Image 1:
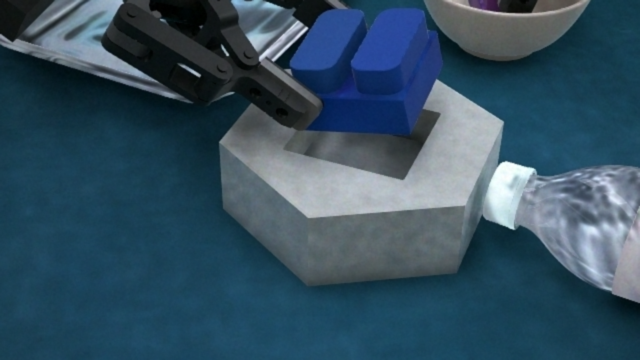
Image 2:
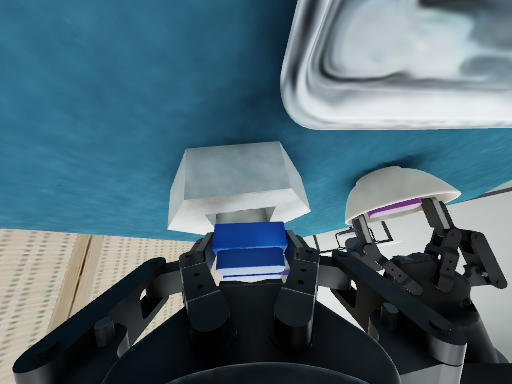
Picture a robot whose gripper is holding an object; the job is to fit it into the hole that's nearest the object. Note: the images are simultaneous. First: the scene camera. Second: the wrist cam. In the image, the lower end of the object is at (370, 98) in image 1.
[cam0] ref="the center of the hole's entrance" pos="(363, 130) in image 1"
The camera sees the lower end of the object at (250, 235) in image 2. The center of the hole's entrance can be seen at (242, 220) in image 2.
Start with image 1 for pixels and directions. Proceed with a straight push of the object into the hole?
No. Swing the object's back end 13.0 degrees right, pivoting on its leading end. Shift the object 2.8 mm left and 5.8 mm toward the camera. Then slide it straight in.

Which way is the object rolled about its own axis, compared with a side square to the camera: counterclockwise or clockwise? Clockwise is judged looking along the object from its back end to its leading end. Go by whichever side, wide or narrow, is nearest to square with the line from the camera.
Clockwise
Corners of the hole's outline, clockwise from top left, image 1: (328, 86), (441, 113), (404, 180), (282, 149)
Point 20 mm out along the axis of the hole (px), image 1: (365, 98)
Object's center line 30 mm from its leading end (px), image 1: (359, 49)
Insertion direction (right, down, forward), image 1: [-0.01, 0.79, 0.62]
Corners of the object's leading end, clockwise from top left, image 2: (214, 223), (283, 220), (276, 245), (224, 247)
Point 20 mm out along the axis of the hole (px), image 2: (244, 239)
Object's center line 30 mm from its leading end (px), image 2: (251, 267)
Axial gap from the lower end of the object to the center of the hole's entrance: 16.9 mm
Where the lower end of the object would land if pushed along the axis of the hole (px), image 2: (248, 219)
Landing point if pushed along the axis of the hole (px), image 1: (369, 124)

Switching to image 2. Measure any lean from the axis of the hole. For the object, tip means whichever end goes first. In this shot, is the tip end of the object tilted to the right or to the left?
It's tilted to the right.
